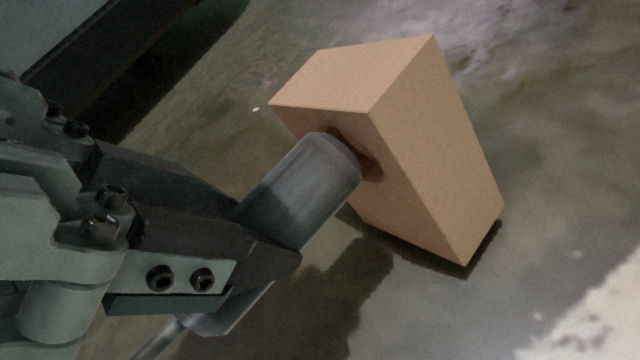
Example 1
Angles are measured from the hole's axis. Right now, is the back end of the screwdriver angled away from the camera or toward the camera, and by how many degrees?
Away from the camera, 5 degrees
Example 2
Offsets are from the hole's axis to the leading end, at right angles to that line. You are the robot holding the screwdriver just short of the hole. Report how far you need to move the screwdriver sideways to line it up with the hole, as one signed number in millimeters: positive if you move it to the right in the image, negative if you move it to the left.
+3.3 mm
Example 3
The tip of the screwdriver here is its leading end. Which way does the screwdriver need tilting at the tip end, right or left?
Left
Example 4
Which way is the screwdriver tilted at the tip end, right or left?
Right
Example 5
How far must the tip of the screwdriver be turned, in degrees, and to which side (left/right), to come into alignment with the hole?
4 degrees, left
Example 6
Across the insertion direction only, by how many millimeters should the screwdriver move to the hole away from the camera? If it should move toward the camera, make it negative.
+3.6 mm
